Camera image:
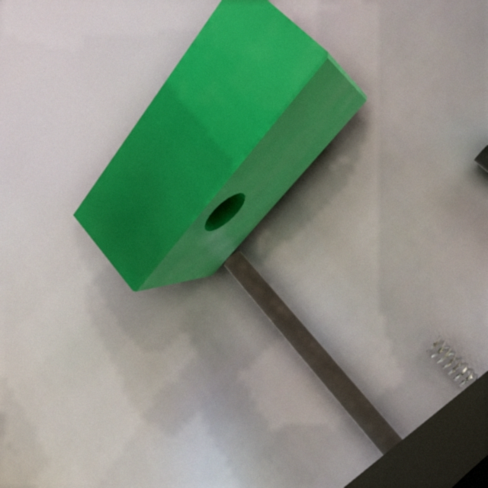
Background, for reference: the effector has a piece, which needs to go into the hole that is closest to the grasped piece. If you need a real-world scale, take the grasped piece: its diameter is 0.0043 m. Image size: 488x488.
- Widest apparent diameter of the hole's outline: 53 px
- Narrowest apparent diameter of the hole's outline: 18 px
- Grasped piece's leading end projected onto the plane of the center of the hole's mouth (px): (214, 237)
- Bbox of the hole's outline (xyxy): [204, 193, 245, 231]

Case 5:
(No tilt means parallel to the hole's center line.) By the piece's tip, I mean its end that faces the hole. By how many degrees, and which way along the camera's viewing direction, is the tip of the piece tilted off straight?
4° away from the camera

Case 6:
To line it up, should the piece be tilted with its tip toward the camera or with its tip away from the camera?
Tilt it 4° with its tip toward the camera.
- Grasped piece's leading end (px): (232, 258)
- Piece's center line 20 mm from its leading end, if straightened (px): (299, 333)
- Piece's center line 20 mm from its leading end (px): (296, 334)
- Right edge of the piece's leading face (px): (240, 251)
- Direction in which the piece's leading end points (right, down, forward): [-0.62, -0.71, 0.34]

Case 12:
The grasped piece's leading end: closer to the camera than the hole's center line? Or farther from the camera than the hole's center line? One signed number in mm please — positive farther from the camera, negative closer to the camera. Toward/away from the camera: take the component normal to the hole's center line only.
+6.7
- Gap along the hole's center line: 6.1 mm
